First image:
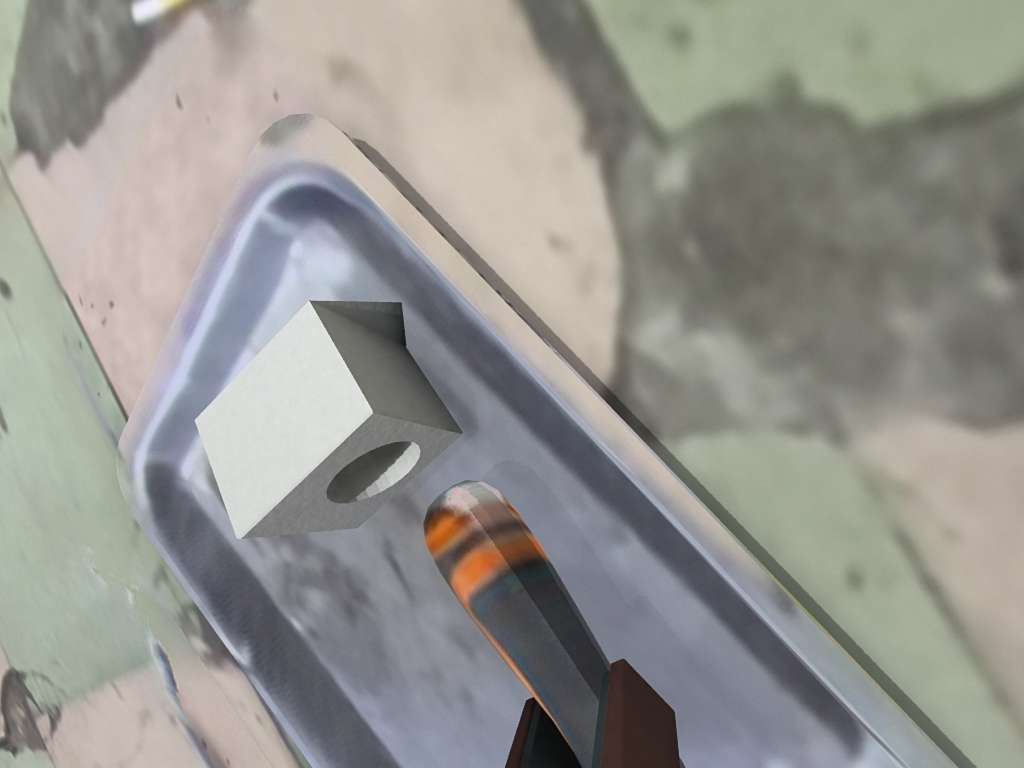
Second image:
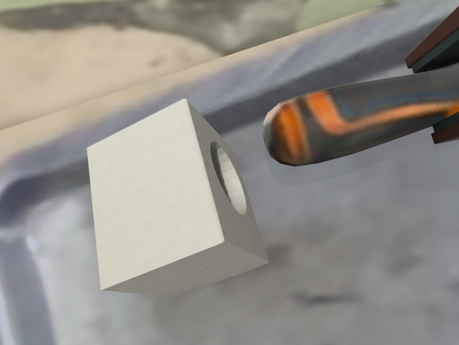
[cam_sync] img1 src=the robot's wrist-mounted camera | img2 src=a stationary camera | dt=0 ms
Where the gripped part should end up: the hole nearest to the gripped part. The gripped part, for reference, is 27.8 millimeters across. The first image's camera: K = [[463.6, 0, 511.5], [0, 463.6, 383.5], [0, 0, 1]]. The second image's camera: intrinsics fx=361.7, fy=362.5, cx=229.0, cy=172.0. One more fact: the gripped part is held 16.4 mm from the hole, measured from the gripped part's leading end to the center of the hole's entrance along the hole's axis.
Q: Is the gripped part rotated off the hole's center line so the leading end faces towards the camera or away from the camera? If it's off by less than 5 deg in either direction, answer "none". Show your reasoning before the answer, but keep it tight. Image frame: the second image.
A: If it were straight, the gripped part would be seen about 84° from end-on
It's seen about 94° from end-on
Its back end leans 94 - 84 = 10° away from the camera, so its leading end points towards the camera
=> towards

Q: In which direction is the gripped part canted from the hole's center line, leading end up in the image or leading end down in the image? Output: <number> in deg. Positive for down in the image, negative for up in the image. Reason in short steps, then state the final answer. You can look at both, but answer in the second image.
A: Leading end at (264,140)
50 mm back along its center line: (387,109)
If it were straight, that would be at (388,85)
The difference has a component of 21.9 px down in the image
At about 2.62 px/mm, that's 21.9 / 2.62 = 8.4 mm
Its back end leans asin(8.4 / 50) = 10° that way, so its leading end points up in the image
=> -10

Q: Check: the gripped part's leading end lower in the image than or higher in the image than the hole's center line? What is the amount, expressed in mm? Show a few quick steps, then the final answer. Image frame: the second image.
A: Leading end at (264,140), hole at (229,177)
Gap along the axis ≈ 16.4 mm
Pushed straight in, it lands at (228,157)
Its miss has a component of 19.2 px up in the image
Scale that way ≈ 2.54 px/mm
Offset = 19.2 / 2.54 = 7.6 mm
=> higher, 7.6 mm

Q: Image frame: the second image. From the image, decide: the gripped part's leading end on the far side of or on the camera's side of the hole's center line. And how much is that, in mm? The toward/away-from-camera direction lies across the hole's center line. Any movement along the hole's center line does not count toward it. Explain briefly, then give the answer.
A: The second image: leading end at (264,140), hole at (229,177)
The first image: leading end at (445,491), hole at (375,473)
Let g be the gap along the axis, d the offset away from the second image's camera, and s the offset downward in the second image
s ≈ -7.6 mm
In the second image it looks 18.9 mm out along the axis: 0.97 g + 0.24 d + 0.01 s = 18.9
In the first image it looks 14.8 mm across the axis (right is positive): 0.87 d - 0.5 s = 14.8
Solving: g = 16.4 mm, d = 12.6 mm
=> far side, 12.6 mm
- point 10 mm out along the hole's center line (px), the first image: (390,500)
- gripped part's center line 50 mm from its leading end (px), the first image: (545,638)
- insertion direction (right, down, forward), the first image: [-0.55, -0.72, 0.42]
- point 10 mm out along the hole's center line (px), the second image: (253,167)
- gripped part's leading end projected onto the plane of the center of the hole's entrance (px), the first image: (419,448)

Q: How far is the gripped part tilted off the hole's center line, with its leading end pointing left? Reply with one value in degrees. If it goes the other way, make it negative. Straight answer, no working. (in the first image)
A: 4

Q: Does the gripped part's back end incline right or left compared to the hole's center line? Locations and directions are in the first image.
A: right
